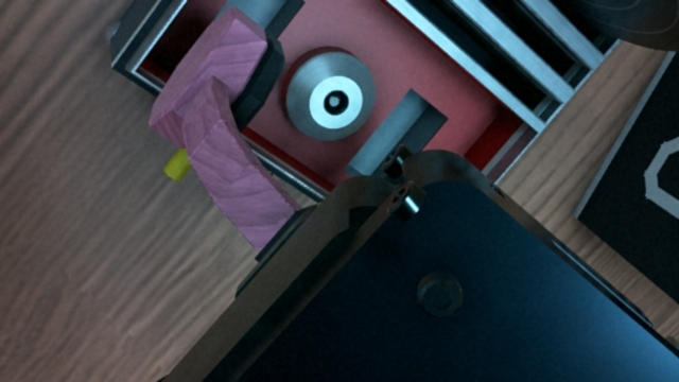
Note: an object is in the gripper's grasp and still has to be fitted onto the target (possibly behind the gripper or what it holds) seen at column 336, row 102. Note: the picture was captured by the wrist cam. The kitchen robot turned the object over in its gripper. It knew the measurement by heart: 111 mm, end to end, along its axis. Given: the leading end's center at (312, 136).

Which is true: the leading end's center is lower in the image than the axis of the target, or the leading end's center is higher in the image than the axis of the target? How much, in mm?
2 mm lower
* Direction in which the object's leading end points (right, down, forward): [-0.14, -0.42, 0.90]
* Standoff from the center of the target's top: 27 mm
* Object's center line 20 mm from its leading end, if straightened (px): (326, 157)
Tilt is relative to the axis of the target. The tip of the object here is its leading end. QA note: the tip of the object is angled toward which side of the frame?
Right
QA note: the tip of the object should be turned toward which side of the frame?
Left
